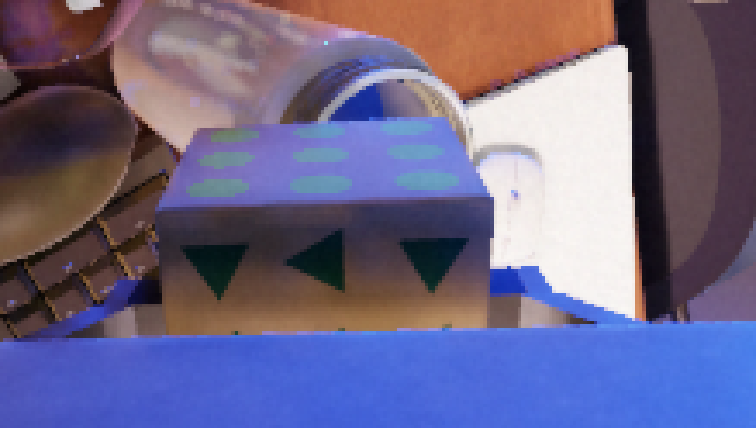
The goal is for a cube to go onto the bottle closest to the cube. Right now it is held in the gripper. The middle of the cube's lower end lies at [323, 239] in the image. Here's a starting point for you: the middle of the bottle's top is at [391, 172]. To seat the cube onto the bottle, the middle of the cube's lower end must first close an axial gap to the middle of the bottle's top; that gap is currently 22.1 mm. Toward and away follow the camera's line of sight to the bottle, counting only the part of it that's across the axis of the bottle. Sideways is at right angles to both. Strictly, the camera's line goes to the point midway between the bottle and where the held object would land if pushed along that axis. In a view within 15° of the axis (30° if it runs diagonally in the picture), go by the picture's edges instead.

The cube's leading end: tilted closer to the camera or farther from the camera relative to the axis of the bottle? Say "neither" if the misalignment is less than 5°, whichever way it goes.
Farther
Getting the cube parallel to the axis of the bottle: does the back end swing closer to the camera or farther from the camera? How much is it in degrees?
Farther, 21°
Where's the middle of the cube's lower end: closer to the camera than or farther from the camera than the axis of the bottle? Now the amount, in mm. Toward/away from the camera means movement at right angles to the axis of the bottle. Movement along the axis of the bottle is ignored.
Closer, 21 mm
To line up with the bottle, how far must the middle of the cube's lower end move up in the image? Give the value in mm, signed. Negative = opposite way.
+24
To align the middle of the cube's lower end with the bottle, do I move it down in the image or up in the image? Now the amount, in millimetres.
Up, 24 mm
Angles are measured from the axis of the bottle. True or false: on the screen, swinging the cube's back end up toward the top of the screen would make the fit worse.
False
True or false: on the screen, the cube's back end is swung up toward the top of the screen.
False
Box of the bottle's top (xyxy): [299, 70, 476, 265]
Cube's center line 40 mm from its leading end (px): [325, 313]
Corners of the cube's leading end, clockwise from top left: [193, 126], [447, 115], [439, 341], [215, 347]
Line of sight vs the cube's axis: 21°
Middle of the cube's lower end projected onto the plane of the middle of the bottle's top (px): [287, 211]
